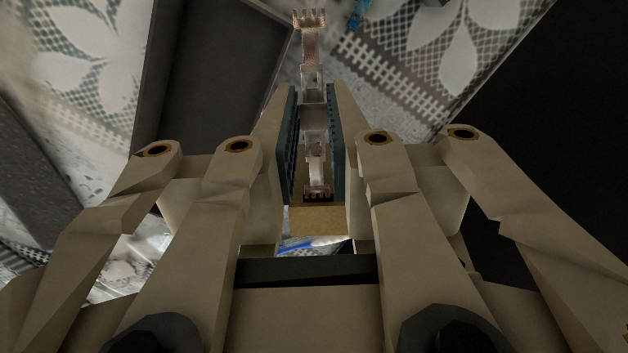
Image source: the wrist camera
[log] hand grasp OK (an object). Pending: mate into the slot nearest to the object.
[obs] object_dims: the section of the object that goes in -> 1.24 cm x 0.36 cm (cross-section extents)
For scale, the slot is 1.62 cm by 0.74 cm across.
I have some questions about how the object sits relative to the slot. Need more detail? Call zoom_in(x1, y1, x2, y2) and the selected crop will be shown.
zoom_in(260, 90, 390, 220)
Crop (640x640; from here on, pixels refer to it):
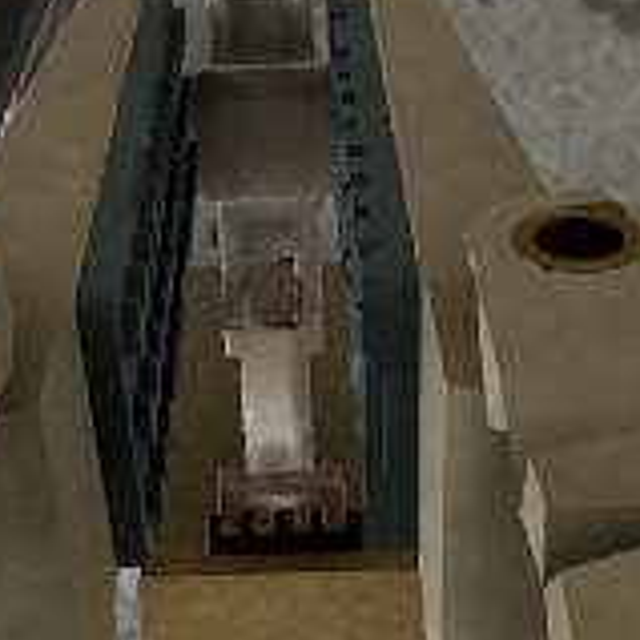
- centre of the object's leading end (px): (282, 526)
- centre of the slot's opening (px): (284, 532)
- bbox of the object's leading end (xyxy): [222, 516, 343, 537]
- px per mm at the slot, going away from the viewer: 5.7
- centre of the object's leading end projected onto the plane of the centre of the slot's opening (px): (282, 533)
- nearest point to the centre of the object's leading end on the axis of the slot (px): (284, 525)
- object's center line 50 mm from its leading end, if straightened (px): (267, 41)
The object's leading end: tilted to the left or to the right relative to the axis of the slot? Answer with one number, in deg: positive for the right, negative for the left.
1
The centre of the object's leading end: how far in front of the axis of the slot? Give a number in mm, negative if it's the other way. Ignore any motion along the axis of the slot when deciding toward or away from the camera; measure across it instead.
0
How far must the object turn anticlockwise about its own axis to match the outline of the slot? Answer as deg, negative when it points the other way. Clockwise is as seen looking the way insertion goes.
0
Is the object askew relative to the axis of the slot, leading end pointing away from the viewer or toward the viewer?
toward
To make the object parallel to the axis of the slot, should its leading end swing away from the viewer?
yes
